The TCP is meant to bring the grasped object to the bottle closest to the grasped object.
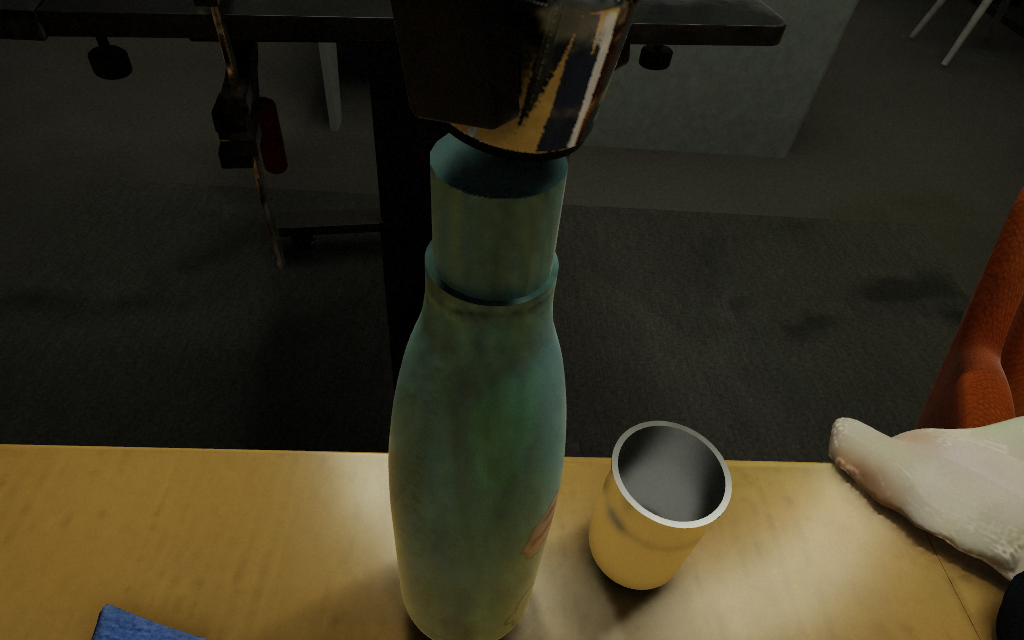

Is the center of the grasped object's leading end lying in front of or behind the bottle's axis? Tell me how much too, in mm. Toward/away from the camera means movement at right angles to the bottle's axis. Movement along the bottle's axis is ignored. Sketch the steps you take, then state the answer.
Leading end at (509, 110), bottle at (499, 157)
Gap along the axis ≈ 10.6 mm
Pushed straight on, it lands at (505, 152)
Its miss has a component of 5.5 px away from the viewer
Scale that way ≈ 2.29 px/mm
Offset = 5.5 / 2.29 = 2.4 mm
Answer: 2.4 mm behind
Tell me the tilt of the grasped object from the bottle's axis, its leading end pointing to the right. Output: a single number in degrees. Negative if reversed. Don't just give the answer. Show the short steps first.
Leading end at (509, 110)
20 mm back along its center line: (529, 21)
If it were straight, that would be at (517, 15)
The difference has a component of 12.8 px to the right
At about 5.07 px/mm, that's 12.8 / 5.07 = 2.5 mm
Its back end leans asin(2.5 / 20) = 7° that way, so its leading end points to the left
Answer: -7
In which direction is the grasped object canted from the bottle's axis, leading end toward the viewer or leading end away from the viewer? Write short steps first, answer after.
If it were straight, the grasped object would be seen about 63° from end-on
It's seen about 58° from end-on
Its back end leans 63 - 58 = 5° toward the viewer, so its leading end points away from the viewer
Answer: away
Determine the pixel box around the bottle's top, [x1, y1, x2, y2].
[429, 122, 568, 198]
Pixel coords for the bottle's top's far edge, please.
(502, 123)
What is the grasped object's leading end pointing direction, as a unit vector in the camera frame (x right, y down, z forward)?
[-0.21, 0.61, 0.76]
